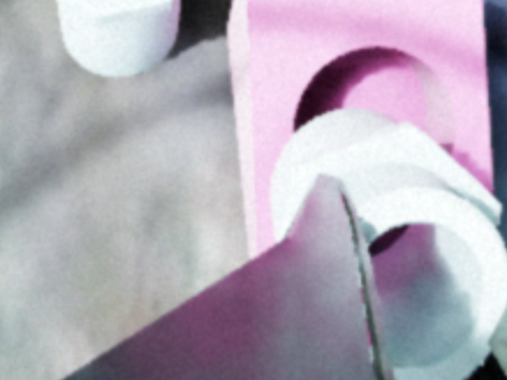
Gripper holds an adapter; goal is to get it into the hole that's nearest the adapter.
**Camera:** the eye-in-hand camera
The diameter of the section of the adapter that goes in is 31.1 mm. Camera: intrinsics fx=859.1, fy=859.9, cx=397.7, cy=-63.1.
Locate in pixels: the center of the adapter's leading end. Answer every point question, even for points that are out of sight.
(352, 190)
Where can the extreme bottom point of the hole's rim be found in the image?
(375, 213)
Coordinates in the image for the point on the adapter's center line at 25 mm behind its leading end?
(371, 222)
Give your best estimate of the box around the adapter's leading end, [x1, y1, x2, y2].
[270, 108, 431, 273]
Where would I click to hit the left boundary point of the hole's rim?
(292, 131)
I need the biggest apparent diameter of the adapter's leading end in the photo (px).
168
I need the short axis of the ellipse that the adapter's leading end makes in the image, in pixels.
159
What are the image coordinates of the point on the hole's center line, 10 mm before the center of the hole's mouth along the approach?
(383, 137)
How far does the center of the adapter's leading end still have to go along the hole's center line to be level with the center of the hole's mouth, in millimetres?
Unclear from nearly end-on: about 0 to 7 mm. A look from the side would settle it.
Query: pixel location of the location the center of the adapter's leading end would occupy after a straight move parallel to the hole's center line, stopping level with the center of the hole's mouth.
(351, 188)
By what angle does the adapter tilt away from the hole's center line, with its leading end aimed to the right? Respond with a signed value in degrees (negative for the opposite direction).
0
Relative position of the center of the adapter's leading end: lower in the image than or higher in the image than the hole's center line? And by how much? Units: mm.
11 mm lower
